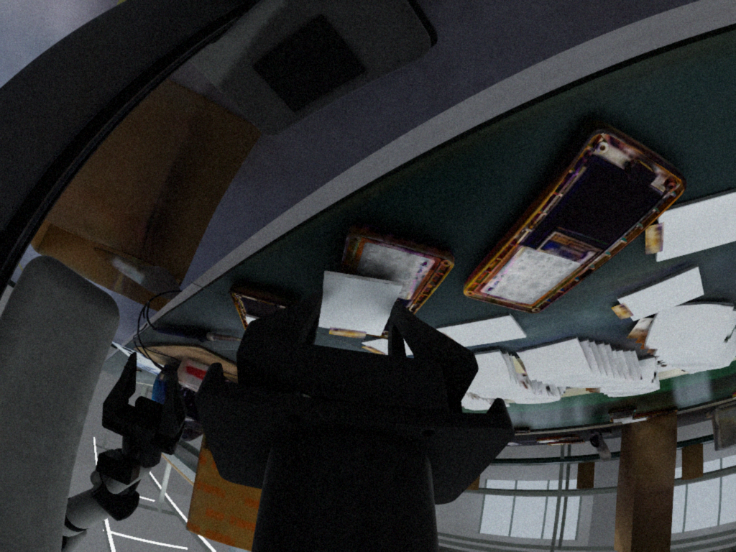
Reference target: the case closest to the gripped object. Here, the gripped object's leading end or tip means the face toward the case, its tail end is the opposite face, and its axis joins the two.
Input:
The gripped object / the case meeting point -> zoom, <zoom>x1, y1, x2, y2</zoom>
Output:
<zoom>240, 110, 500, 370</zoom>
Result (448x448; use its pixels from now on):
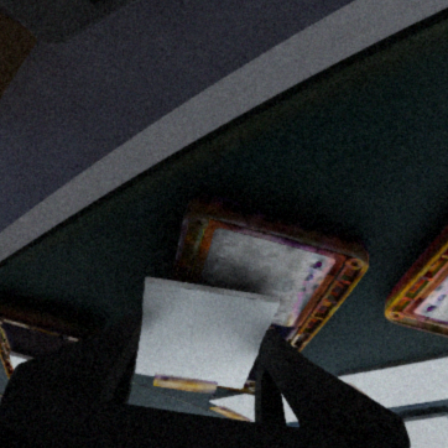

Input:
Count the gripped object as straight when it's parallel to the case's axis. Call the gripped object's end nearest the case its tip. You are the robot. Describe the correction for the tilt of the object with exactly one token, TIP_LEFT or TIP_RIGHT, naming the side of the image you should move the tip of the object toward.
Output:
TIP_RIGHT

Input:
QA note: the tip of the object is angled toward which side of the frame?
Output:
Left

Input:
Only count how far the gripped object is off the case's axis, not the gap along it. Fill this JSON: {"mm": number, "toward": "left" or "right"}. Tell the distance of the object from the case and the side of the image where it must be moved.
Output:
{"mm": 11.4, "toward": "right"}

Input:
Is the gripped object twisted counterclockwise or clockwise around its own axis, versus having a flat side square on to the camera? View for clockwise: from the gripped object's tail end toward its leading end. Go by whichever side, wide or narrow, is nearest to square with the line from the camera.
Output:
clockwise

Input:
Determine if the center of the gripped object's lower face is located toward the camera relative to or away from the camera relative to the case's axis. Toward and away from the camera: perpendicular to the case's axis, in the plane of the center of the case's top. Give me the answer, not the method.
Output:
toward

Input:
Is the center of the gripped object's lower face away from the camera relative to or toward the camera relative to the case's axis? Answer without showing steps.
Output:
toward

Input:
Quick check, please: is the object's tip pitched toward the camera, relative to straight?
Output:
No

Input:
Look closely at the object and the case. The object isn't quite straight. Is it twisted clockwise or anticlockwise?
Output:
anticlockwise

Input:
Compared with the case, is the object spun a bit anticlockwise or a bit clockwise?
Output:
anticlockwise

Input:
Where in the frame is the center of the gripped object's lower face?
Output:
(200, 336)

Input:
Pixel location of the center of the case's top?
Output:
(235, 328)

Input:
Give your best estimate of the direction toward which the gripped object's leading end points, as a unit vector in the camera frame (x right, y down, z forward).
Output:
[0.07, -0.79, 0.61]

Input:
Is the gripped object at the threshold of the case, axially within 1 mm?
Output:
no

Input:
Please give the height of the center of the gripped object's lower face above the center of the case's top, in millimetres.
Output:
9.3

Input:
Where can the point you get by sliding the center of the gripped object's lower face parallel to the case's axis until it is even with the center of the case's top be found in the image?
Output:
(205, 313)

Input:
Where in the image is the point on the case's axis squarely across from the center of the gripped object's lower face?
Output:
(230, 351)
